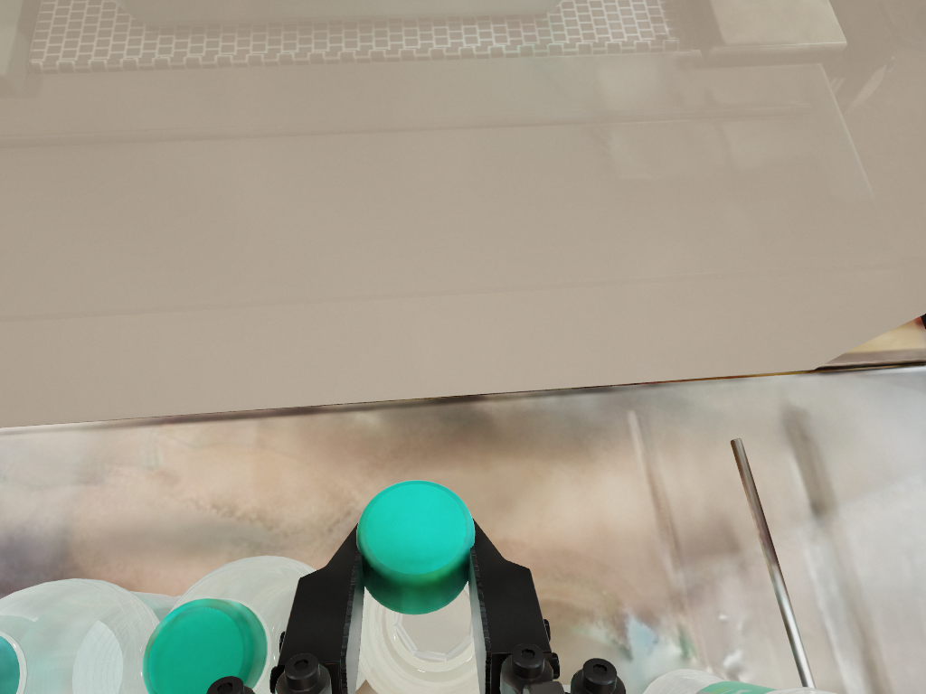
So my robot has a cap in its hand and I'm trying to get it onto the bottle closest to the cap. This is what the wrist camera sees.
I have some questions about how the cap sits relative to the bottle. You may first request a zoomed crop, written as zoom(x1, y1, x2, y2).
zoom(310, 404, 600, 694)
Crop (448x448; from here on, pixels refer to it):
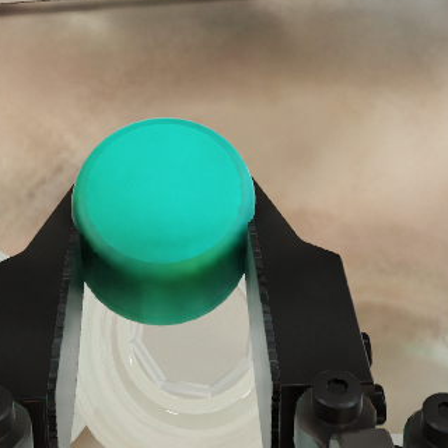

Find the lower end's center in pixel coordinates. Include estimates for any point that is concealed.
(163, 240)

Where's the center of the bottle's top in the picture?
(196, 324)

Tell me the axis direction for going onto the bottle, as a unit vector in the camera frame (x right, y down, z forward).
[-0.04, 0.39, 0.92]

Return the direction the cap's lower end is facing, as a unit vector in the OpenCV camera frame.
[-0.05, 0.71, 0.71]

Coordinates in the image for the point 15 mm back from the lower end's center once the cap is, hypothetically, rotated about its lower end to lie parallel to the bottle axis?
(161, 232)

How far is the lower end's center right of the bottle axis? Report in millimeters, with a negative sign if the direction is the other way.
-6

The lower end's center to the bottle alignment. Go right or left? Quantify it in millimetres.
right, 6 mm

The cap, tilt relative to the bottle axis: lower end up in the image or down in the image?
down

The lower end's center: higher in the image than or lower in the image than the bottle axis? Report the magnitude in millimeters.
higher, 14 mm

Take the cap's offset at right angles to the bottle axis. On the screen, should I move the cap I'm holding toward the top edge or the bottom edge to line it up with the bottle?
bottom
